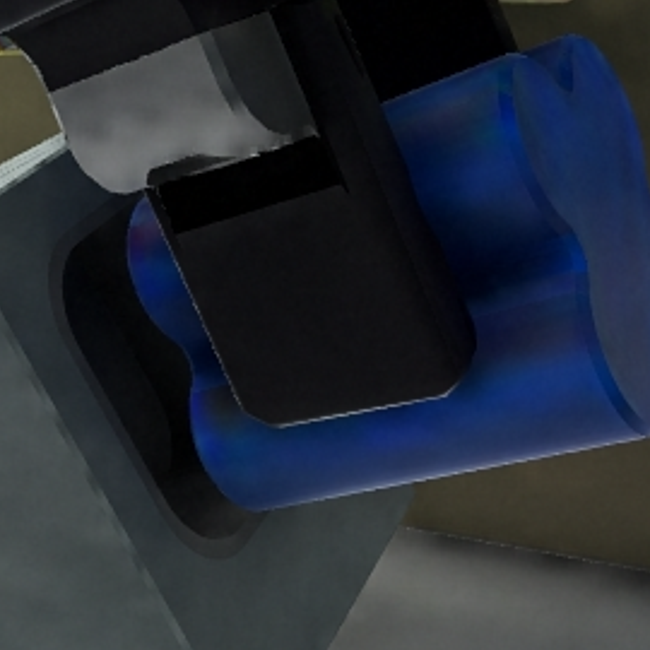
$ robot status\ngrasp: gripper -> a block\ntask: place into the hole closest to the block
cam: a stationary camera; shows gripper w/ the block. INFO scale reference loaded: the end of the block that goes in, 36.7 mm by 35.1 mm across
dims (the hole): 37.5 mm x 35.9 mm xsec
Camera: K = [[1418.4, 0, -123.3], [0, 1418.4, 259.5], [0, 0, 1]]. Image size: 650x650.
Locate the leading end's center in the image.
(242, 328)

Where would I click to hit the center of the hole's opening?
(194, 349)

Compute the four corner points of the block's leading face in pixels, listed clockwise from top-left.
(100, 212), (257, 154), (362, 428), (225, 538)

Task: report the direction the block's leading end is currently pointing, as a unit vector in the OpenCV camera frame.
[-0.69, 0.28, 0.67]

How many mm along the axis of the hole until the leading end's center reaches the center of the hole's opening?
7 mm

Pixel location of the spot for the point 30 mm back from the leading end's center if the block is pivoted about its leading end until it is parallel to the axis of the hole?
(504, 232)

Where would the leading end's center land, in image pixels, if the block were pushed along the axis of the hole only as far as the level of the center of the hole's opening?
(193, 346)

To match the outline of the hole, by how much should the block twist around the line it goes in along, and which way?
Anticlockwise, 10°.

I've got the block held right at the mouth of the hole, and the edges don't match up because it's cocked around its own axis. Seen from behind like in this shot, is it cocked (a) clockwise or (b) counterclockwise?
a

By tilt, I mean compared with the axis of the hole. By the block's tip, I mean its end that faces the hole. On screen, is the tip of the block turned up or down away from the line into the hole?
up

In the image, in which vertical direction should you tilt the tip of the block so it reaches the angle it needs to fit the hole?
Down

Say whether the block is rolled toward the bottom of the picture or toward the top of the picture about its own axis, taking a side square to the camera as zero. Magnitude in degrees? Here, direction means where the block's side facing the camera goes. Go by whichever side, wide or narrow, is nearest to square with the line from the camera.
down, 7°

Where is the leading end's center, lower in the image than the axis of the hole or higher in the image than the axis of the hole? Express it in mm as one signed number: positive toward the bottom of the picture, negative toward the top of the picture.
0

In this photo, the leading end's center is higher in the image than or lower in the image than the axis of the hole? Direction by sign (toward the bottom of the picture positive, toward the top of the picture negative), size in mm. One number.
0

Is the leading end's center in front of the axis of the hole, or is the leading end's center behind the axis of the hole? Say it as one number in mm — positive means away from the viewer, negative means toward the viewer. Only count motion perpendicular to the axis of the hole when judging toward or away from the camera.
0

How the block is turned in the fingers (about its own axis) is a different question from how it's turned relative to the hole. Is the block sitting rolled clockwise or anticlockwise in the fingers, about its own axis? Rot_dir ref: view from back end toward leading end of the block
clockwise

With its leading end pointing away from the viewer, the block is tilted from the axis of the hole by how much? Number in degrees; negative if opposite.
-1
